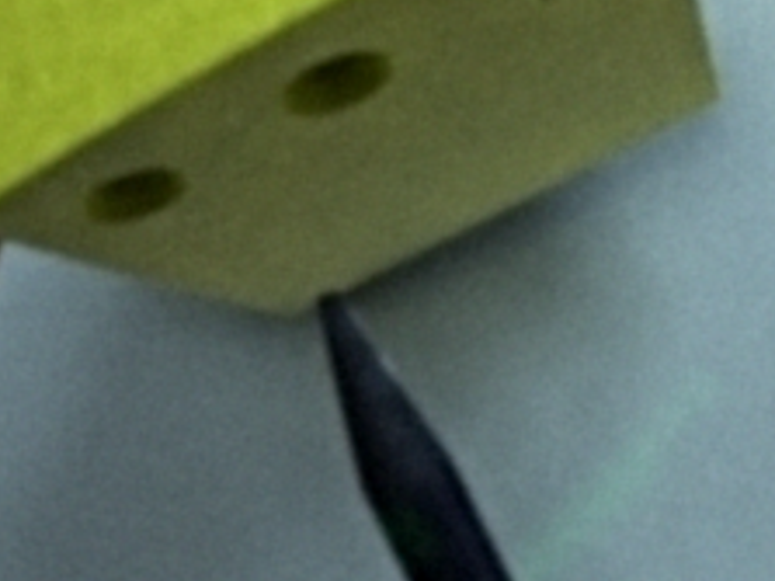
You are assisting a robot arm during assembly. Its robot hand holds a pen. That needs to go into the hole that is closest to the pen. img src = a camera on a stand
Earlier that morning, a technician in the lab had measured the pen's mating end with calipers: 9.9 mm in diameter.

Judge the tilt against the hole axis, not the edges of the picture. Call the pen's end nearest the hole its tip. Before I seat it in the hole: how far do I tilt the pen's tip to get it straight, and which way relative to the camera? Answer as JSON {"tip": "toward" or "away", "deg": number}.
{"tip": "away", "deg": 14}
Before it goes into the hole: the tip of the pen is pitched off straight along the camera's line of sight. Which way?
Toward the lens
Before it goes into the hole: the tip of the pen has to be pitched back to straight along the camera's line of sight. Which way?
Away from the lens
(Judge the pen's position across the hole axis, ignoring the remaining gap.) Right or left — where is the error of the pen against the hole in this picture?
Left
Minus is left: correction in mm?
8.6 mm
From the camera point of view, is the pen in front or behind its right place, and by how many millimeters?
Behind, 2.6 mm
